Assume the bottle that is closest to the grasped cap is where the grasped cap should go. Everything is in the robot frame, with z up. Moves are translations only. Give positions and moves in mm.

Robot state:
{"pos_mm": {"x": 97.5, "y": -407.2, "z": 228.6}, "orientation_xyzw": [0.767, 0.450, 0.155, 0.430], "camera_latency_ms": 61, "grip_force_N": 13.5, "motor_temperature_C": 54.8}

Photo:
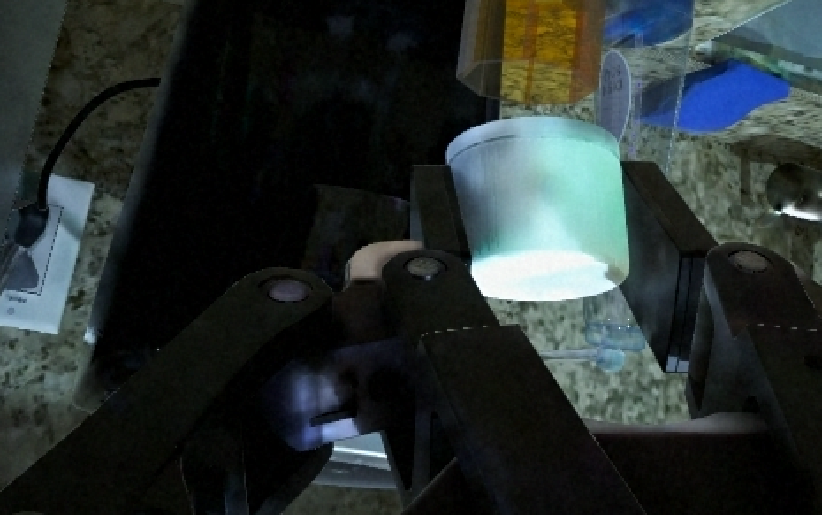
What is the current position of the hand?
{"x": 97.5, "y": -407.2, "z": 228.6}
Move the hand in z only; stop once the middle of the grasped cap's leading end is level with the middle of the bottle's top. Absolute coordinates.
{"x": 97.5, "y": -407.2, "z": 215.2}
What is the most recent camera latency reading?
61 ms
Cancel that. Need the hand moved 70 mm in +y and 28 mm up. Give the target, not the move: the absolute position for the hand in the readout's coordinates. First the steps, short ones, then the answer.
Now at {"x": 97.5, "y": -407.2, "z": 228.6}
Move by {"x": 0.0, "y": 70.0, "z": 28.0}
x: 97.5 + 0.0 = 97.5
y: -407.2 + 70.0 = -337.2
z: 228.6 + 28.0 = 256.6
So: {"x": 97.5, "y": -337.2, "z": 256.6}
